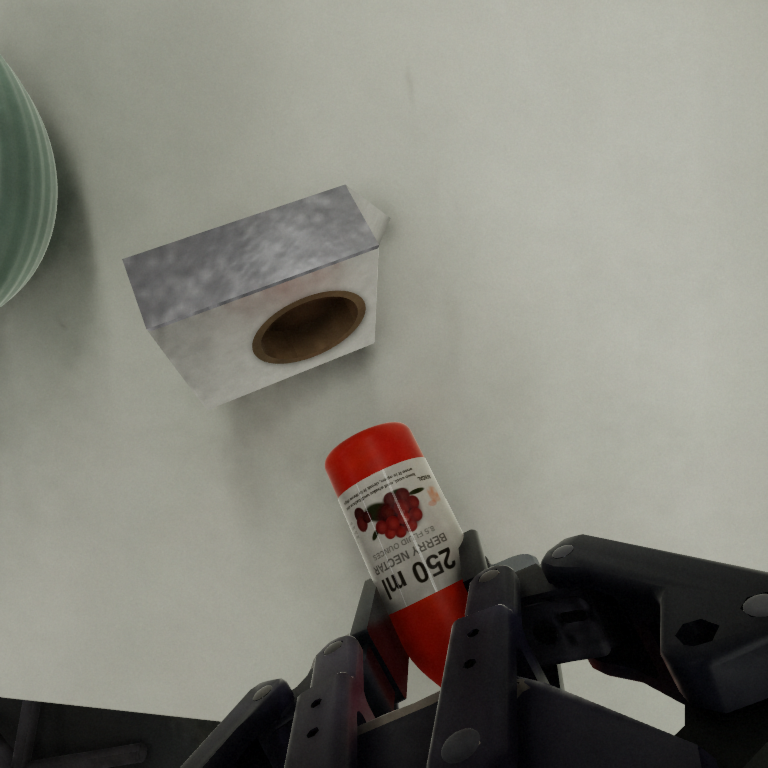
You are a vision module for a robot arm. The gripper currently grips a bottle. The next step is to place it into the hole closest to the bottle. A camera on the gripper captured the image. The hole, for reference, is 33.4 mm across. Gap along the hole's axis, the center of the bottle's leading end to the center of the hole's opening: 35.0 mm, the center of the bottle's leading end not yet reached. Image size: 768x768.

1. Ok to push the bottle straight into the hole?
No. Move the bottle 23.0 mm closer to the camera. Then push it straight in.
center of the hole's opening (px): (310, 329)
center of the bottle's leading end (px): (364, 441)
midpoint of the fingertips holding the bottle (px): (437, 585)
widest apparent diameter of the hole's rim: 104 px
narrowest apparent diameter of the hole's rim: 49 px
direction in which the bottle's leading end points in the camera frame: [-0.42, -0.84, 0.34]
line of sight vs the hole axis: 62 degrees
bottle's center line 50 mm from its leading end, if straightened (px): (430, 582)
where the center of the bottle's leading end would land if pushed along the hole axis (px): (324, 356)
